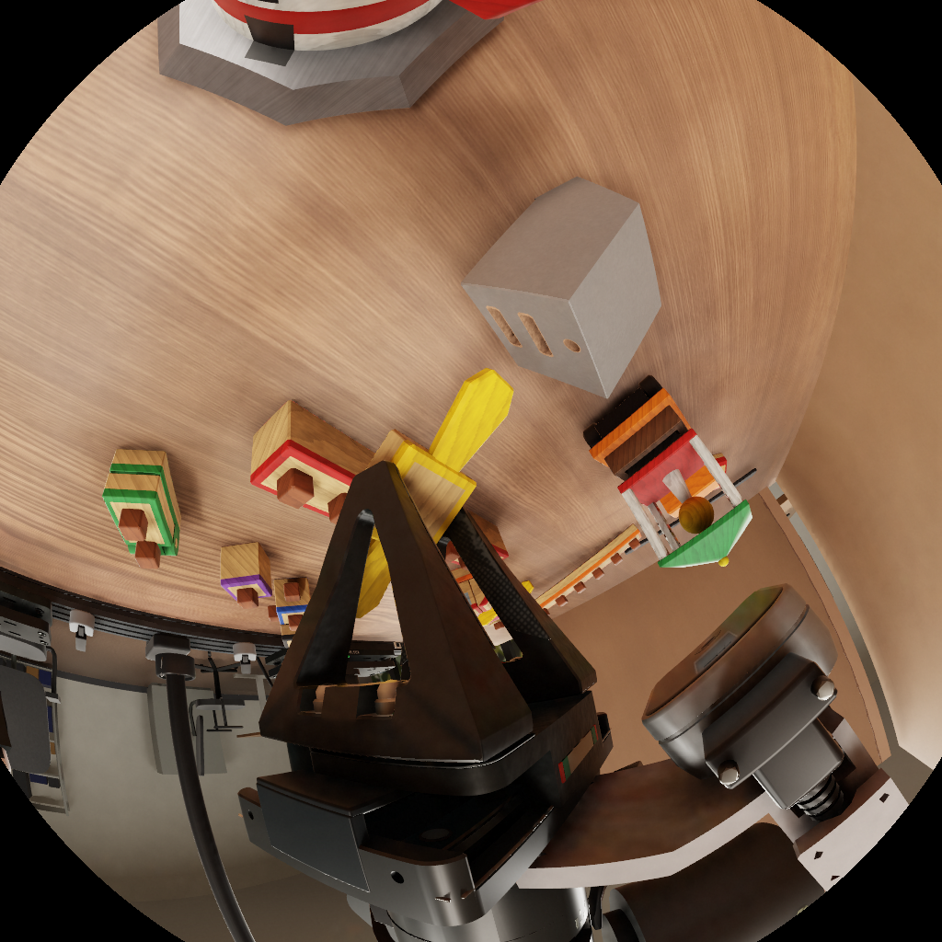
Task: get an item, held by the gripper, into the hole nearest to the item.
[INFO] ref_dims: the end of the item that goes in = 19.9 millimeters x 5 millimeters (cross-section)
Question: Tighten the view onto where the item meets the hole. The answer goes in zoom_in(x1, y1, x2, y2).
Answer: zoom_in(320, 230, 600, 510)
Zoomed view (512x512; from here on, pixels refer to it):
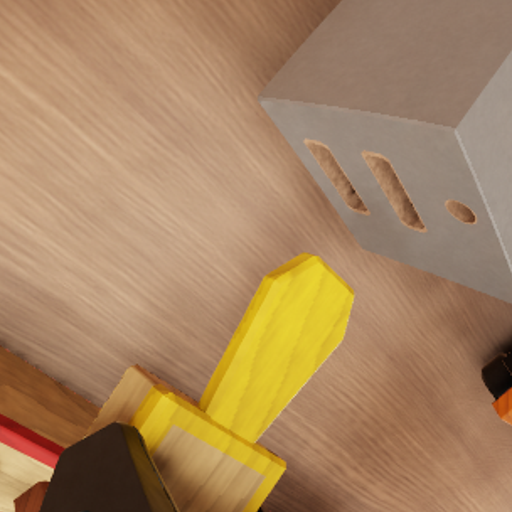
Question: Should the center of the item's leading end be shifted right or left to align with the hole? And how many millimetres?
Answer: right, 1 mm
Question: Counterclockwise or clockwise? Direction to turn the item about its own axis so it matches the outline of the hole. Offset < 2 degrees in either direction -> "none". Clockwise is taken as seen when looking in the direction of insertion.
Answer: clockwise
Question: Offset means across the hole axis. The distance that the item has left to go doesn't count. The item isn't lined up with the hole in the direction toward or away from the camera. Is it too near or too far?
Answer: Too near
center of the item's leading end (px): [331, 271]
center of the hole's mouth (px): [395, 193]
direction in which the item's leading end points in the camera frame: [0.56, -0.83, -0.04]
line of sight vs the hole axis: 65 degrees
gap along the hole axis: 21 mm
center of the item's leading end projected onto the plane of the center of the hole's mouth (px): [395, 182]
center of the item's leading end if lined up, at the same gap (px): [334, 280]
